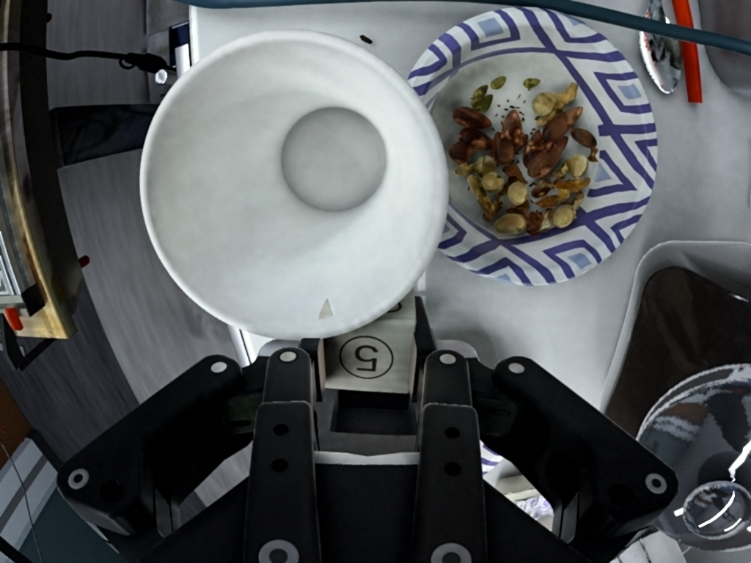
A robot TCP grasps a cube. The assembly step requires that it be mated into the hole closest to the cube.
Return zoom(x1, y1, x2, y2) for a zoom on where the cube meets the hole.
zoom(270, 300, 470, 500)
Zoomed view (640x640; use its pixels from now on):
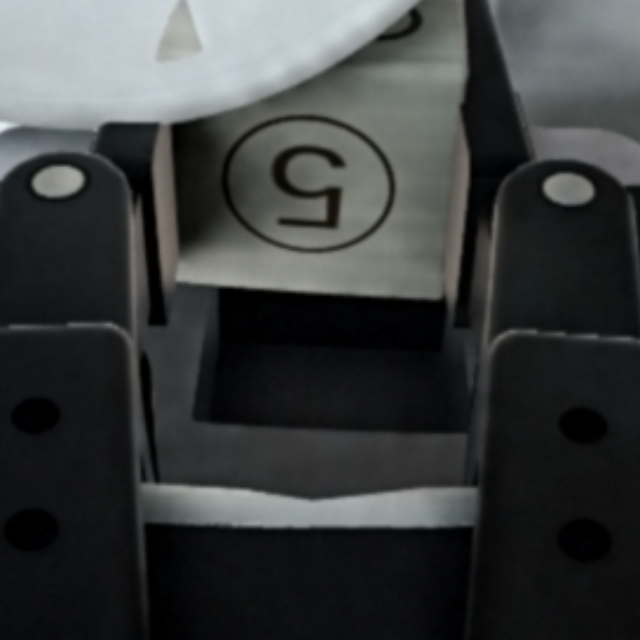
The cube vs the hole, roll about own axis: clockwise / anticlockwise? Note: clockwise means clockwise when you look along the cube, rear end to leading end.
clockwise
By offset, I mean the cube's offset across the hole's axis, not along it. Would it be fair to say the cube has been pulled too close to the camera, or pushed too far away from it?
pushed
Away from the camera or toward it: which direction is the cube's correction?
Toward the camera.
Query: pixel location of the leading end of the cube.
(317, 210)
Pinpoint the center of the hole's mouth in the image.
(334, 333)
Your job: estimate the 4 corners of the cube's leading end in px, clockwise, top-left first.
(211, 130), (441, 144), (444, 302), (169, 284)
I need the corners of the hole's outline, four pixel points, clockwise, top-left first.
(217, 245), (455, 256), (473, 433), (190, 421)
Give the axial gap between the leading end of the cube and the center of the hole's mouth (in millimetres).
13.8
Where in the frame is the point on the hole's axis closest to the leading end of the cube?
(340, 249)
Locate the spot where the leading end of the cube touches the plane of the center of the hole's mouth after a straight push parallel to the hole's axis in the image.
(312, 293)
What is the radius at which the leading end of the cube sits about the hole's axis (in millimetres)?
7.8
